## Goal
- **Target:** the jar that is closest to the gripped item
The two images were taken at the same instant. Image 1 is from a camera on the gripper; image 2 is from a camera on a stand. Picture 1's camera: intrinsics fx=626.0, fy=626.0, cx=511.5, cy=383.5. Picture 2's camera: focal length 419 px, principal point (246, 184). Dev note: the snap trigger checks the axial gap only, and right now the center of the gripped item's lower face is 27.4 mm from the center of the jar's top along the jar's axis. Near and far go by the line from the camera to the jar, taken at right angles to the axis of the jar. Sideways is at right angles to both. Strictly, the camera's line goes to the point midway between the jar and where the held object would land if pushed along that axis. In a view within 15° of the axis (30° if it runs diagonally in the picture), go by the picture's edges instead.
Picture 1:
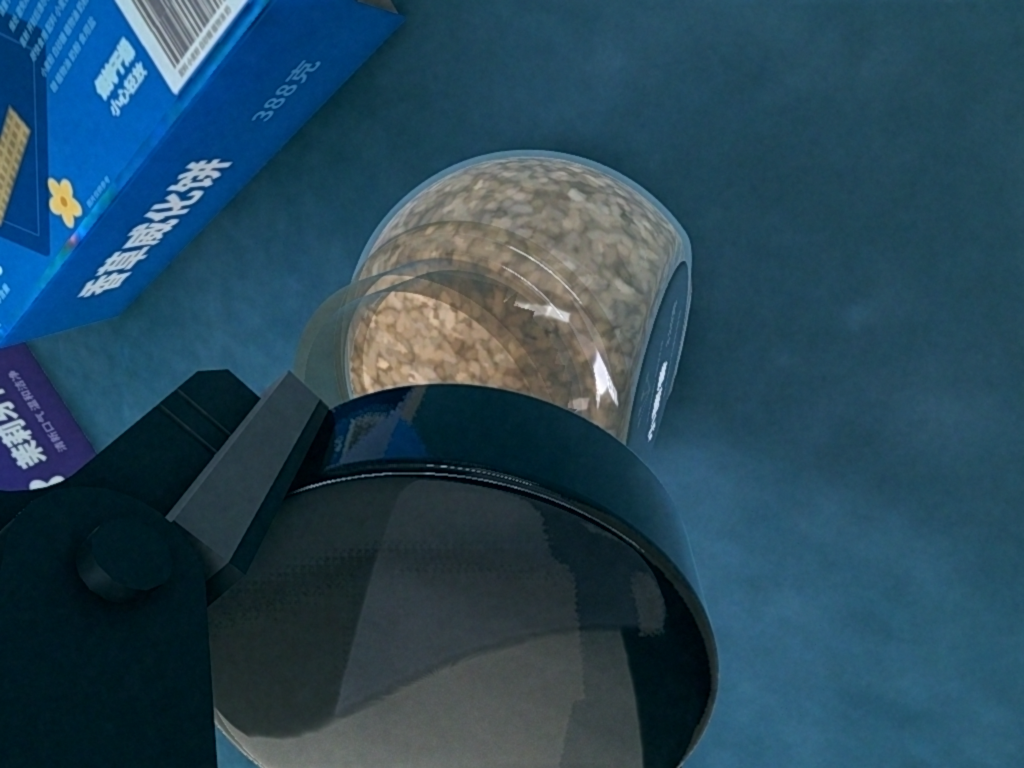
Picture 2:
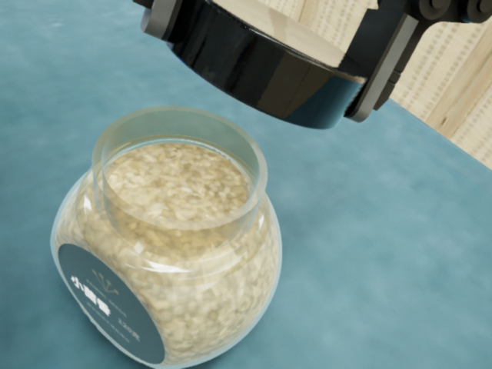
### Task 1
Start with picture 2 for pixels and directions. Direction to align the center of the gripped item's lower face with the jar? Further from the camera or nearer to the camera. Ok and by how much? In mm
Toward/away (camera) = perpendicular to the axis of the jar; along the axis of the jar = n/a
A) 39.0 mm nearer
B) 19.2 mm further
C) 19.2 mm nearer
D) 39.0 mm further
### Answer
C

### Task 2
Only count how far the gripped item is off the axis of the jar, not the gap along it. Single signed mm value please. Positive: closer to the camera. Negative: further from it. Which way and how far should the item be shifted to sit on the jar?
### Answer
19.2

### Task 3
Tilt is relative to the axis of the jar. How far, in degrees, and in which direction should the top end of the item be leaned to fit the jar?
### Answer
14° to the left

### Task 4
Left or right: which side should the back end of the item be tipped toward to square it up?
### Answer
Left

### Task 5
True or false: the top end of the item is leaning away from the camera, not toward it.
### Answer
True

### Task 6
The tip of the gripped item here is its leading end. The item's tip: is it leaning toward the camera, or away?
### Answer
toward
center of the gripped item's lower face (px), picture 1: (463, 578)
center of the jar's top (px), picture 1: (415, 429)
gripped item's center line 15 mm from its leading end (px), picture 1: (448, 664)
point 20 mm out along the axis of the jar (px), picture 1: (352, 477)
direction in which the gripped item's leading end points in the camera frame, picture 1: [0.07, -0.46, 0.89]
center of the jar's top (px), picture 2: (183, 159)
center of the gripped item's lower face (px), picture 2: (253, 75)
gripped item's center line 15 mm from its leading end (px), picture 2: (274, 34)
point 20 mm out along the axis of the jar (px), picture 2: (190, 115)
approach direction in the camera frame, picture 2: [-0.21, 0.67, 0.71]
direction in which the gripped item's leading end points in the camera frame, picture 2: [-0.45, 0.77, 0.46]
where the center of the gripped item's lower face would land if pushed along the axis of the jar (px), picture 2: (238, 135)
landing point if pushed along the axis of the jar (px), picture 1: (533, 488)
